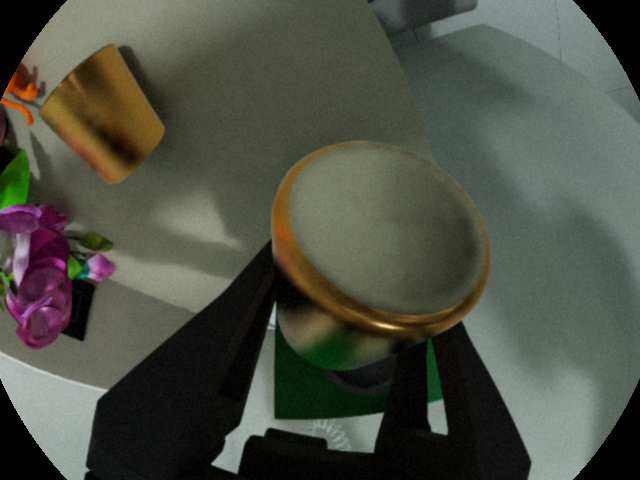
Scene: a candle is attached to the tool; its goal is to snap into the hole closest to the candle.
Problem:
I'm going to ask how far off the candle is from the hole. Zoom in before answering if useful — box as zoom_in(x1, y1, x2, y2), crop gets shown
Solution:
zoom_in(190, 100, 510, 420)
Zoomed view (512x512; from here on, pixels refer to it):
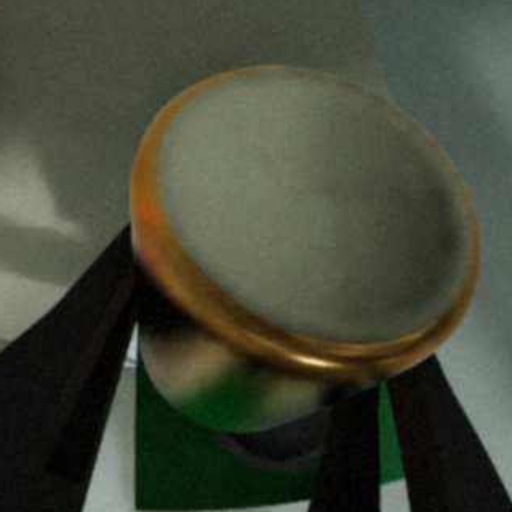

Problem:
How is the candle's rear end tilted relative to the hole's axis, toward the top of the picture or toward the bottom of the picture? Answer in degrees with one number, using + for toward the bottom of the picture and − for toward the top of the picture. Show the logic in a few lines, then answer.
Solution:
Leading end at (241, 331)
50 mm back along its center line: (302, 229)
If it were straight, that would be at (306, 226)
The difference has a component of 3.1 px toward the bottom of the picture
At about 5.9 px/mm, that's 3.1 / 5.9 = 0.5 mm
Its rear end leans asin(0.5 / 50) = 1° that way, so its leading end points toward the top of the picture
Final answer: 1

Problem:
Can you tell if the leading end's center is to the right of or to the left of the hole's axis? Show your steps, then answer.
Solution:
Leading end at (241, 331), hole at (290, 382)
Gap along the axis ≈ 31.1 mm
Pushed straight in, it lands at (222, 359)
Its miss has a component of 66.6 px left
Scale that way ≈ 2.92 px/mm
Offset = 66.6 / 2.92 = 22.8 mm
Final answer: left

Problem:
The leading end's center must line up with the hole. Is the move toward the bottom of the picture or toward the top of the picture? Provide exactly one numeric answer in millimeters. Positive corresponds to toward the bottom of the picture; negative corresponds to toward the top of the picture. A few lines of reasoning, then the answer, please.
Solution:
Leading end at (241, 331), hole at (290, 382)
Gap along the axis ≈ 31.1 mm
Pushed straight in, it lands at (222, 359)
Its miss has a component of 24.2 px toward the top of the picture
Scale that way ≈ 2.88 px/mm
Offset = 24.2 / 2.88 = 8.4 mm
Final answer: 8.4

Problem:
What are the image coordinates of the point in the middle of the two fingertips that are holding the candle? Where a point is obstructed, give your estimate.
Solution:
(266, 250)

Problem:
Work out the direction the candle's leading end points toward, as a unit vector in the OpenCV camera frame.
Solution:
[-0.10, 0.54, 0.84]
